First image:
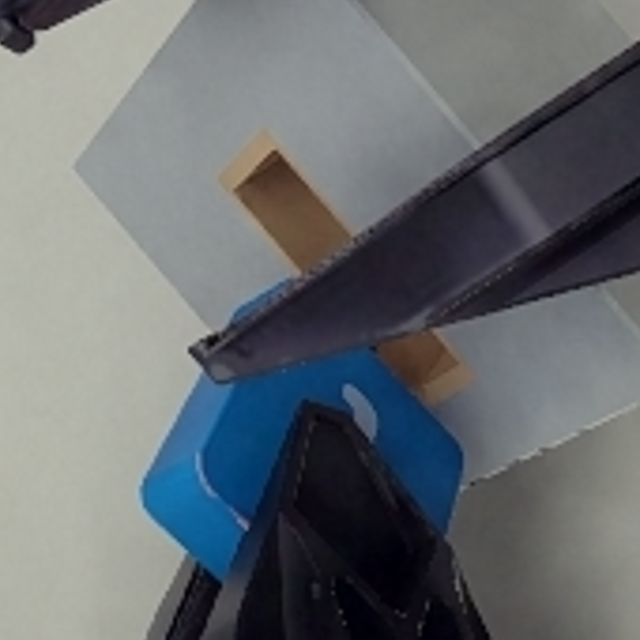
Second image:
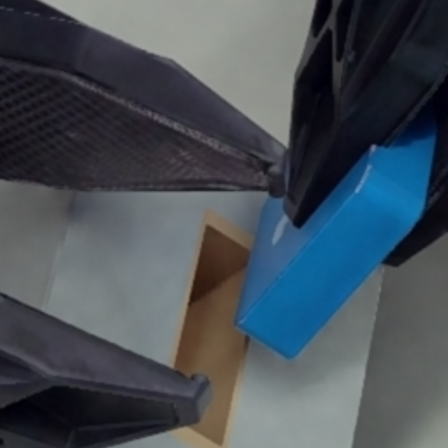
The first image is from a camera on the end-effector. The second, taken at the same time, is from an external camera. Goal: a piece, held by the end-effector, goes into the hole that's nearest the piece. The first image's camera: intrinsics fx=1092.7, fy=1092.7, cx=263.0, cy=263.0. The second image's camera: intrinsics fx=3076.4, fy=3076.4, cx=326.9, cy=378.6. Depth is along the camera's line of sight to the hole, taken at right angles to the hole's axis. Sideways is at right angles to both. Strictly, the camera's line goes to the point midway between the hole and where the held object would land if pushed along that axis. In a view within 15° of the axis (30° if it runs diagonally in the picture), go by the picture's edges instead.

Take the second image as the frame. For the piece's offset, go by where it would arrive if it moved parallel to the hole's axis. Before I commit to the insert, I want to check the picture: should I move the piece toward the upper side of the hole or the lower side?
Move it toward the lower side in the picture.

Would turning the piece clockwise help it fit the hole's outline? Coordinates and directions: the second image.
No.

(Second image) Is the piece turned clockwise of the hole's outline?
Yes.

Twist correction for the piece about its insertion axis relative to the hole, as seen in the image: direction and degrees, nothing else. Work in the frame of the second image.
counterclockwise 9°

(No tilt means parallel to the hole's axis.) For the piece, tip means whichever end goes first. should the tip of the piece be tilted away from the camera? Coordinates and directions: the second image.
yes

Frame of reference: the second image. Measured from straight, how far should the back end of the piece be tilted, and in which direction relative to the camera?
9°, toward the camera

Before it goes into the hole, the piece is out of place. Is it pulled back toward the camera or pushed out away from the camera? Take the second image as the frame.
Pushed out

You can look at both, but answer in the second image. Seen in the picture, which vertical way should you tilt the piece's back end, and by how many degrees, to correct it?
Down, 13°

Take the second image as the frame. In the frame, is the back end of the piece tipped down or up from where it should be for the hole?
up

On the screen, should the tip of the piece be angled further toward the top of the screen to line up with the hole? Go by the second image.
Yes
